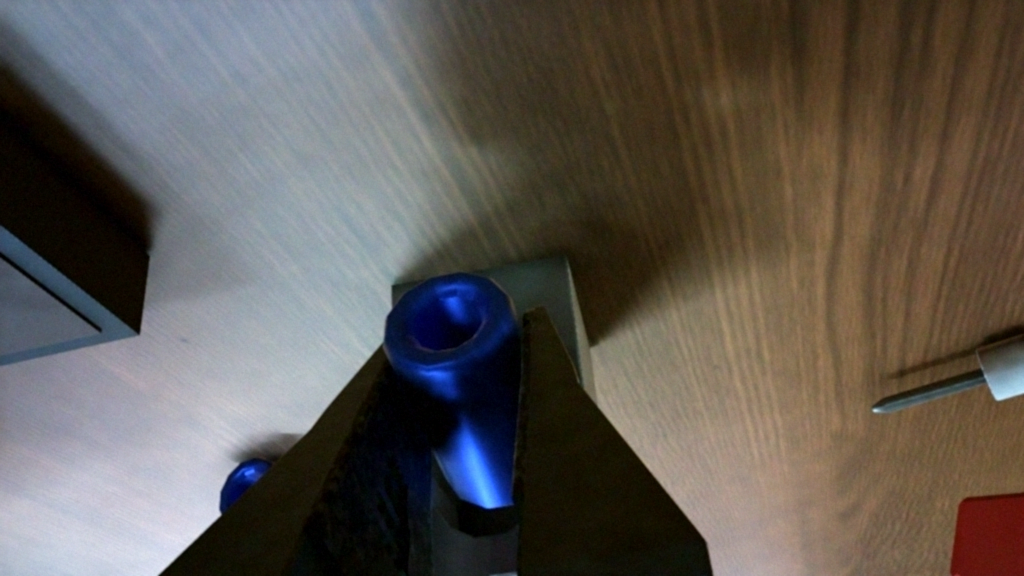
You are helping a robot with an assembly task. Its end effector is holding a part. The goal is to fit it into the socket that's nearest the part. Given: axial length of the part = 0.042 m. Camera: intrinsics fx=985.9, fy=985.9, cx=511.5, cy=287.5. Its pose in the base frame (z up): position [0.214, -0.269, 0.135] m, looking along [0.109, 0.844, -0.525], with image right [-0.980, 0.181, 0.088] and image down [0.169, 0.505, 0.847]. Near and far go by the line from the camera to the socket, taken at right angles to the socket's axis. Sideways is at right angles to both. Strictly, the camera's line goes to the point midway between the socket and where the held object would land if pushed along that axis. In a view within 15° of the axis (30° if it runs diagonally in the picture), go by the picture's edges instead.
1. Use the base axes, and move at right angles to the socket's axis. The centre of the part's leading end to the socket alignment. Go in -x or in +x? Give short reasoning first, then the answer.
Move right ≈ -4.4 mm, along [-0.92, 0.00, -0.39]
Move away from the camera ≈ 0.1 mm, along [0.39, 0.00, -0.92]
x: -4.4 × -0.92 + 0.1 × 0.39 = 4.1 mm
Answer: +x

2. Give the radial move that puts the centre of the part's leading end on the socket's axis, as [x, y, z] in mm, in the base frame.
[4.1, 0.0, 1.7]

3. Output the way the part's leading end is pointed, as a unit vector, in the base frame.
[-0.02, 0.97, 0.24]

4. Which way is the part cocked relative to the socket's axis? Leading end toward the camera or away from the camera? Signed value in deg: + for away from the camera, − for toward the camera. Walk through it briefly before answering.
Leading end at x=502, y=461
30 mm back along its center line: x=463, y=362
If it were straight, that would be at x=469, y=397
The difference has a component of 35.6 px away from the camera
At about 5.16 px/mm, that's 35.6 / 5.16 = 6.9 mm
Its tail end leans asin(6.9 / 30) = 13° that way, so its leading end points toward the camera
Answer: -13

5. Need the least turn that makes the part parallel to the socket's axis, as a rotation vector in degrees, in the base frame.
[-14, 0, -1]
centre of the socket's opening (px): x=486, y=478
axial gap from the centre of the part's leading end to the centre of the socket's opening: 3.5 mm
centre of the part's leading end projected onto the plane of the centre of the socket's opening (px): x=506, y=467
